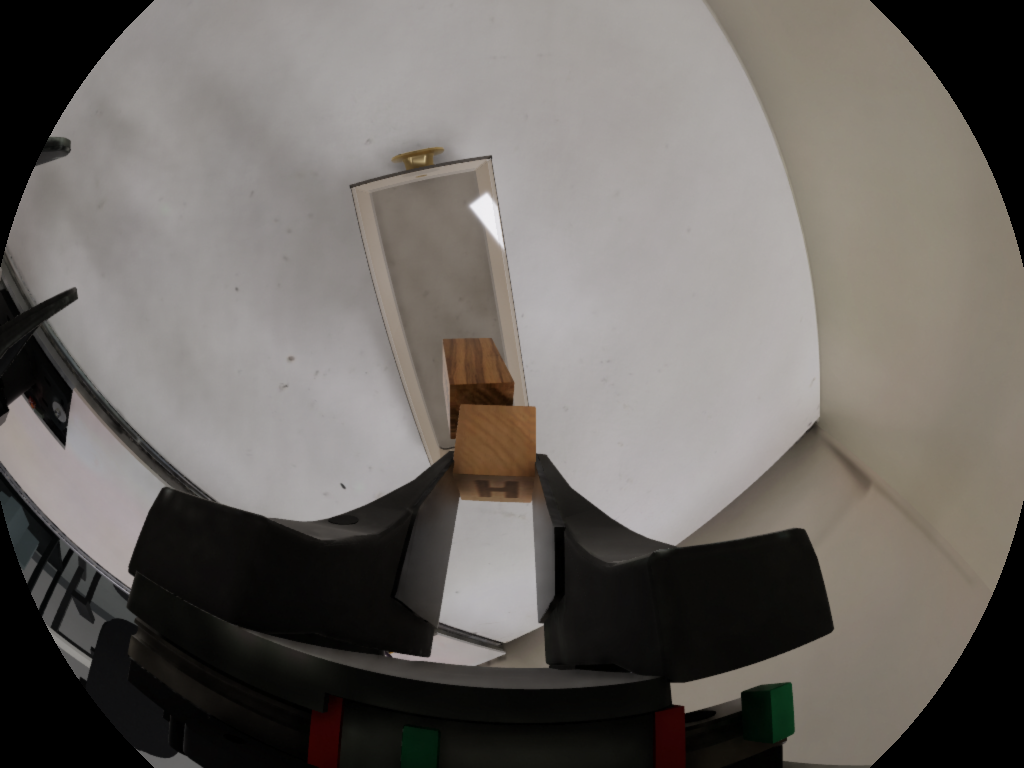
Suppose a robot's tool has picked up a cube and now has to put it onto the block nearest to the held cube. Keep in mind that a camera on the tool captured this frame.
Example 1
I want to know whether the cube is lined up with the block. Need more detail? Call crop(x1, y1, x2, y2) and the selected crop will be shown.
crop(390, 340, 600, 550)
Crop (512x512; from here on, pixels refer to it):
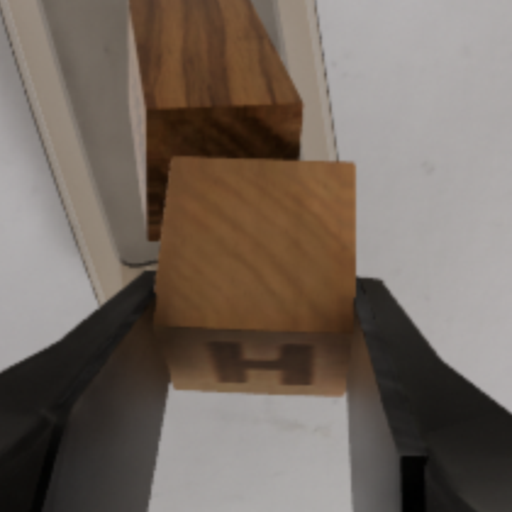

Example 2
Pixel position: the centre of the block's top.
(223,175)

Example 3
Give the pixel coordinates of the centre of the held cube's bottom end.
(265,205)

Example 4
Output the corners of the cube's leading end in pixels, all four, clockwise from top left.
(171,154), (356,160), (346,247), (189,242)

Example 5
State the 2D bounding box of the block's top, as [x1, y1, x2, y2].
[144, 102, 305, 243]

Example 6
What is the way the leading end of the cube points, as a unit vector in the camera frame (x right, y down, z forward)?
[0.03, -0.80, 0.60]

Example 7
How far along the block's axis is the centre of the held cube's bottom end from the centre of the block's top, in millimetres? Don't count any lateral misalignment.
15.0 mm

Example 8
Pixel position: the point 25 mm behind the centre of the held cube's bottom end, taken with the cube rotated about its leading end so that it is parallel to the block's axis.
(297,296)

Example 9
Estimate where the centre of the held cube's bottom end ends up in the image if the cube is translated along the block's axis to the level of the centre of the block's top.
(249,161)

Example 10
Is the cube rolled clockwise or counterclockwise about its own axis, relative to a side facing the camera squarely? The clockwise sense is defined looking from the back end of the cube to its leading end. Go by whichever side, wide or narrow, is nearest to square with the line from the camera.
Counterclockwise

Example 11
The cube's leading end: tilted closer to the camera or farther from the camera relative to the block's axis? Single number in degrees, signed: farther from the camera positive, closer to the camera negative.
-23

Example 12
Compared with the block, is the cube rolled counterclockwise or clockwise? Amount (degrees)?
Counterclockwise, 7°

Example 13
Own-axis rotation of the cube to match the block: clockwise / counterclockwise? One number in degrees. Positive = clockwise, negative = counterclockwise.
7

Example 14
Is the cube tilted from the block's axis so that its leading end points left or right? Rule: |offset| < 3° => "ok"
Right

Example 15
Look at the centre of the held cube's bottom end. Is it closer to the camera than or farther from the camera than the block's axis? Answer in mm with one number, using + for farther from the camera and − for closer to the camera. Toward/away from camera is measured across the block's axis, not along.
-1.2

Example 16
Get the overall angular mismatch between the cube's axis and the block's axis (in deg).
29°
